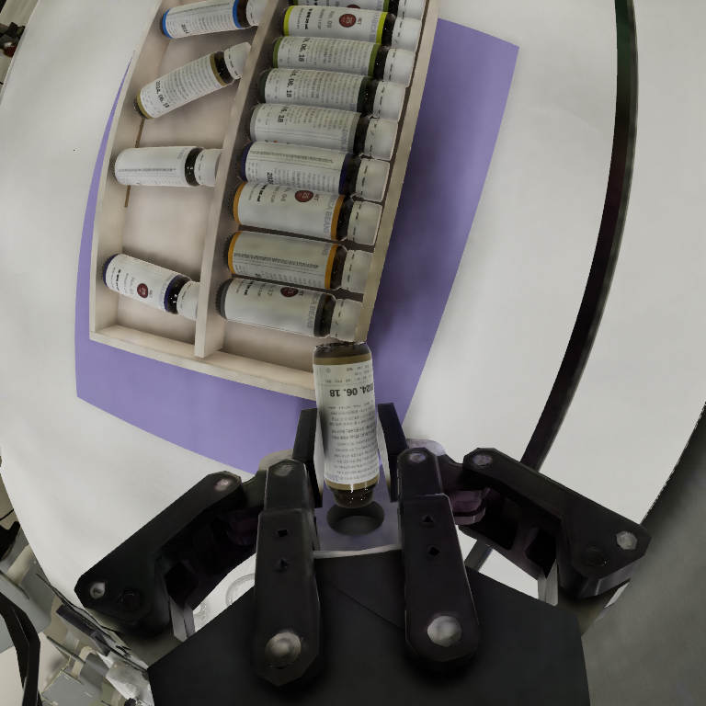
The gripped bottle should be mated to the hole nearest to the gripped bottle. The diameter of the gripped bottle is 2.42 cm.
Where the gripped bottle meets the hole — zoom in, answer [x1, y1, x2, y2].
[180, 270, 530, 620]
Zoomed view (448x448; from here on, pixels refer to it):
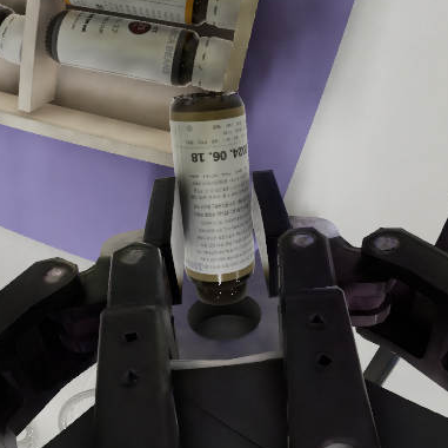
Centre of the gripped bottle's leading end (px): (222, 292)
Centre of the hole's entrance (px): (224, 314)
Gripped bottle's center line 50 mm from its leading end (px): (210, 156)
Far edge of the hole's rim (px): (222, 291)
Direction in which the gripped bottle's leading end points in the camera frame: [0.08, 0.99, 0.11]

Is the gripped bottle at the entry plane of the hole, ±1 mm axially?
No
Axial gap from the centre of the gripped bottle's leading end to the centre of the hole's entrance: 12.7 mm
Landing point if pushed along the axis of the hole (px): (224, 317)
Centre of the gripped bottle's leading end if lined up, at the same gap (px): (222, 289)
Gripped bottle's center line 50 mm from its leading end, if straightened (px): (211, 164)

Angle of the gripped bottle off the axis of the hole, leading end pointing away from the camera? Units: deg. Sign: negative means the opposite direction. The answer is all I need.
-10

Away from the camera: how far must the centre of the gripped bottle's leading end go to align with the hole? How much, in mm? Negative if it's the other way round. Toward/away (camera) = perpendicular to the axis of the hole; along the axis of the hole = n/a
1.8
